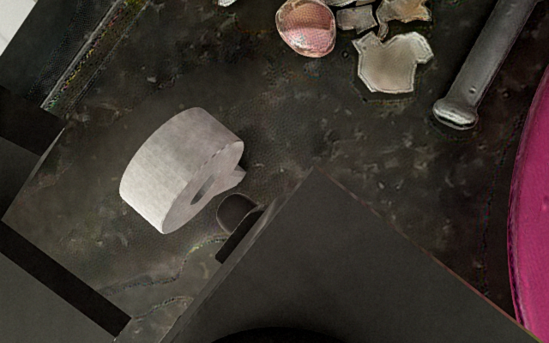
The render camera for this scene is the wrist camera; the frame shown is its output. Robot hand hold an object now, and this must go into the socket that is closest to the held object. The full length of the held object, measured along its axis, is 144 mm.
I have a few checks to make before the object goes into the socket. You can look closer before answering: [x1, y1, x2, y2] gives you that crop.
[160, 150, 260, 250]
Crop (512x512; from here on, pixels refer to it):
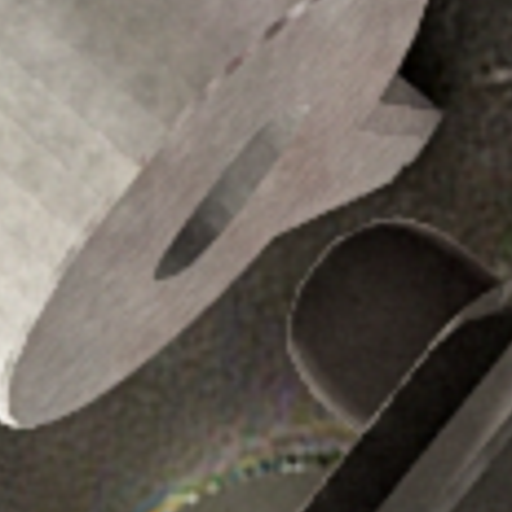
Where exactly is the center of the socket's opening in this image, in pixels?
(231, 192)
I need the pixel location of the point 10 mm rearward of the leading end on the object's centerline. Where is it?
(403, 333)
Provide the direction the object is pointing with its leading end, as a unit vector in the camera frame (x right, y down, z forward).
[-0.76, -0.63, 0.14]
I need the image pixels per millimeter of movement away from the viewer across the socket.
2.4
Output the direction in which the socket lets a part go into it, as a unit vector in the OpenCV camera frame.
[-0.77, -0.63, 0.12]
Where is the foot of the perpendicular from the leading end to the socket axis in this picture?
(325, 271)
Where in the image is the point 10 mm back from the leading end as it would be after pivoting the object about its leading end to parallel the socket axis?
(404, 332)
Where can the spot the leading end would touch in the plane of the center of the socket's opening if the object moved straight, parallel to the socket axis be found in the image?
(225, 182)
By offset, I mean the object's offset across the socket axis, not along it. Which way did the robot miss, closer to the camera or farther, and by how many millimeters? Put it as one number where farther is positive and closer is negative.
-4.5 mm
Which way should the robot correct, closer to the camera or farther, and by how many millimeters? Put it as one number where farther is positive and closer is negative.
+4.5 mm
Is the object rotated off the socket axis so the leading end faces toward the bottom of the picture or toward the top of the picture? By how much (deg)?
0°
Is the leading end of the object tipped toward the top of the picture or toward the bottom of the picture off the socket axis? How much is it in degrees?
0°
